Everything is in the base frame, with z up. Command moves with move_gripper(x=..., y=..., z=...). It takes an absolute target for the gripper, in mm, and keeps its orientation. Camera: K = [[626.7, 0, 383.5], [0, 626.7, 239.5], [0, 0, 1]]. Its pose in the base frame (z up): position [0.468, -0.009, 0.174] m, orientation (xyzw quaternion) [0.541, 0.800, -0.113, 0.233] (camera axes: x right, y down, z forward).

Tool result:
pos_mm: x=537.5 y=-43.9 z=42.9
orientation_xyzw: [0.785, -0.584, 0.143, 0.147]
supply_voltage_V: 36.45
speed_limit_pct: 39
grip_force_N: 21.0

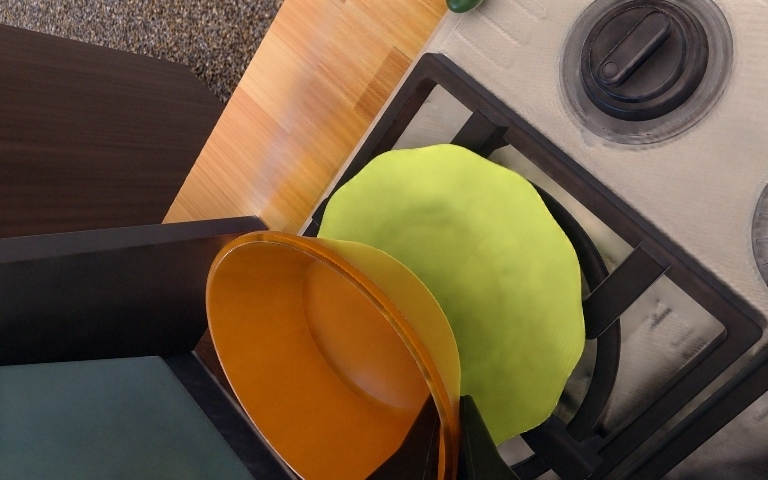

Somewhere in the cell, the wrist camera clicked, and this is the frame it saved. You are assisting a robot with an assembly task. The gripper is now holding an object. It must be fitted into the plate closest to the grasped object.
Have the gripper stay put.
move_gripper(x=537.5, y=-43.9, z=42.9)
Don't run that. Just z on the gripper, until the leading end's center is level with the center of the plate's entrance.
move_gripper(x=537.5, y=-43.9, z=7.1)
